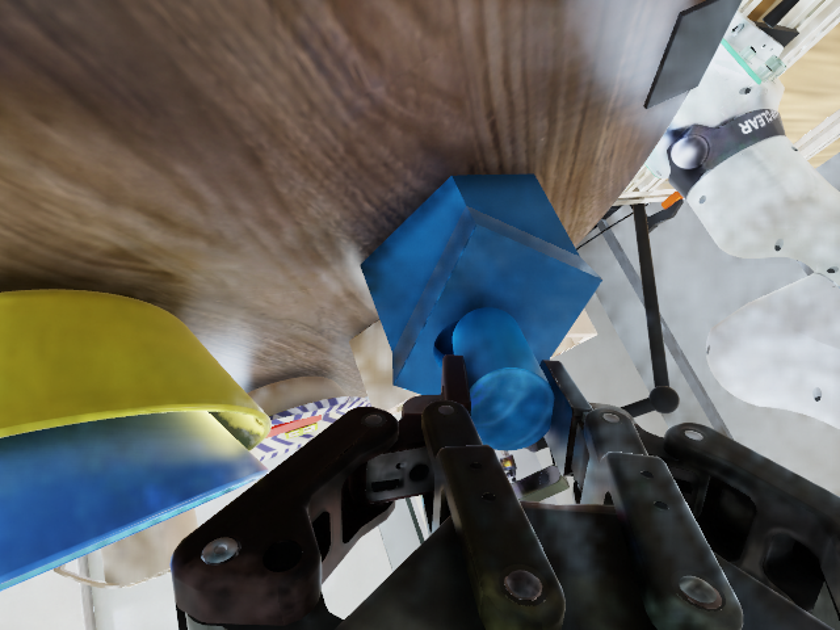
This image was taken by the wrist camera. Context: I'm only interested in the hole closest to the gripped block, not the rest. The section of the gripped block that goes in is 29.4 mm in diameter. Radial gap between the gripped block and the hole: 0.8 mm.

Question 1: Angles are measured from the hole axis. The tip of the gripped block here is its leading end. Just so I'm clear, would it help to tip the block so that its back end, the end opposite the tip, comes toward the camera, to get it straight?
No
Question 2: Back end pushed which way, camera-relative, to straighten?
Away from the camera.
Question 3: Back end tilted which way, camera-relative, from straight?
Toward the camera.
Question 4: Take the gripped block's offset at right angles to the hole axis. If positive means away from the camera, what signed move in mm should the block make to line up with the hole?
+5.6 mm
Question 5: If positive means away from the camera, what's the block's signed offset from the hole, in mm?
-5.6 mm
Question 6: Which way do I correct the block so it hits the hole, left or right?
left
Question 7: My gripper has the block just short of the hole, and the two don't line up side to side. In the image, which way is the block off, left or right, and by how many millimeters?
Right, 9.0 mm
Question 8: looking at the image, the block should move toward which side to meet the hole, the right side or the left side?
the left side
